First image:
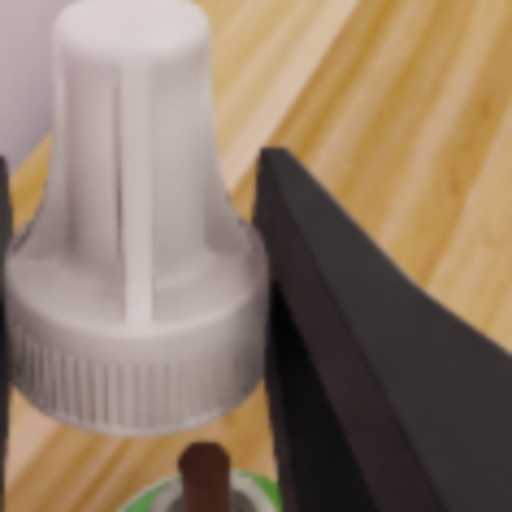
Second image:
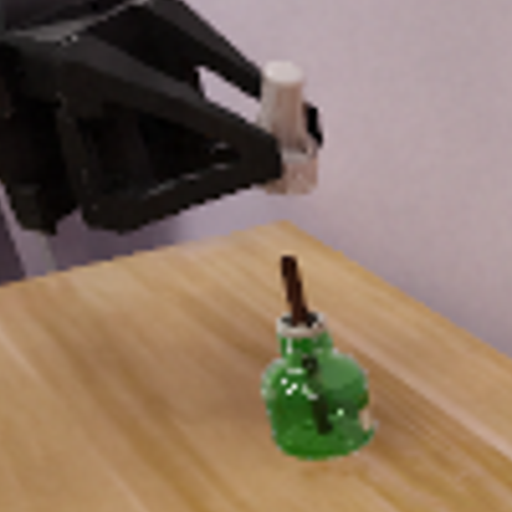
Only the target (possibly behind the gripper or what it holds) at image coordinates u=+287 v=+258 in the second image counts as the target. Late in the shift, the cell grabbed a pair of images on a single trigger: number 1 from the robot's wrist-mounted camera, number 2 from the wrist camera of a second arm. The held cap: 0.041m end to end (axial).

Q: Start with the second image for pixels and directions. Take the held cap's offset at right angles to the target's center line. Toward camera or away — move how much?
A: 5 mm toward the camera.

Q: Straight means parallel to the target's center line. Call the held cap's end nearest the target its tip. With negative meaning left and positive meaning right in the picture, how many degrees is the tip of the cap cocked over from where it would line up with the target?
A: -14°

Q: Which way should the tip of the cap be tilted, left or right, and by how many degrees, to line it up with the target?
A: Right, 14 degrees

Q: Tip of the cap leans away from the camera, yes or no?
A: Yes

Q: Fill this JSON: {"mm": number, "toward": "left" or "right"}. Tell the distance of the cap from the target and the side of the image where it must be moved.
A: {"mm": 4, "toward": "left"}

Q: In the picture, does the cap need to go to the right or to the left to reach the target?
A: It needs to go to the left.

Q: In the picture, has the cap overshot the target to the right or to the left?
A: It has overshot to the right.
